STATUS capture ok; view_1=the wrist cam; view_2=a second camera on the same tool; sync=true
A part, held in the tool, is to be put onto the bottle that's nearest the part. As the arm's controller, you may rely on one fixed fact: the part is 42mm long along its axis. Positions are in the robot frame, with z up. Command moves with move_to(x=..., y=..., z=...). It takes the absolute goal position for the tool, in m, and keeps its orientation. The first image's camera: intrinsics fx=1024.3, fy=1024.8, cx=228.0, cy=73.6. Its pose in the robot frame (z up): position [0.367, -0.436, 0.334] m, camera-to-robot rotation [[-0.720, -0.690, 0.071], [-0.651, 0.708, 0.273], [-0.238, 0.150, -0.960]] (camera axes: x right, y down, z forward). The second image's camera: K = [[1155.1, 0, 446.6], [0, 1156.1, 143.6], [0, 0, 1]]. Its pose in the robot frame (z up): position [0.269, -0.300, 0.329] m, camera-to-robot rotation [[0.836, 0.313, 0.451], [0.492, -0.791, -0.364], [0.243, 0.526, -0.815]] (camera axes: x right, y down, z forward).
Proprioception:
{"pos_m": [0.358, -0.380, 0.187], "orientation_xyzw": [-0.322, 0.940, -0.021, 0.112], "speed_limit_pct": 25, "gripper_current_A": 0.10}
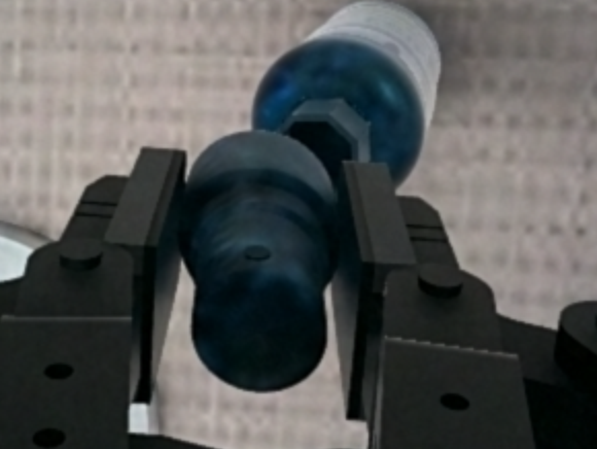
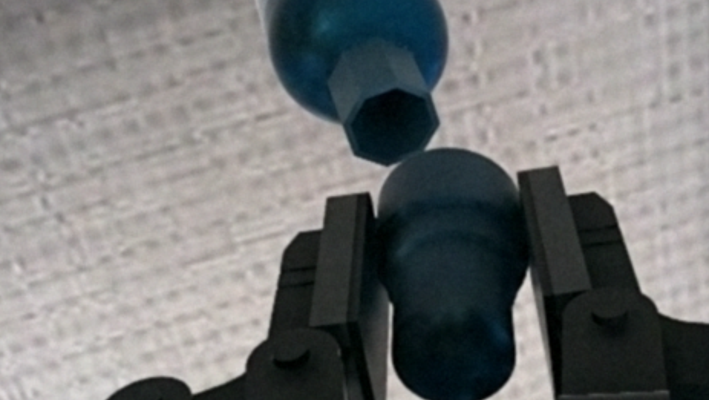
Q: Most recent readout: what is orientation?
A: [-0.322, 0.940, -0.021, 0.112]
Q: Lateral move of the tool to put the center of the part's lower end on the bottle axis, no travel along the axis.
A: move_to(x=0.355, y=-0.382, z=0.187)
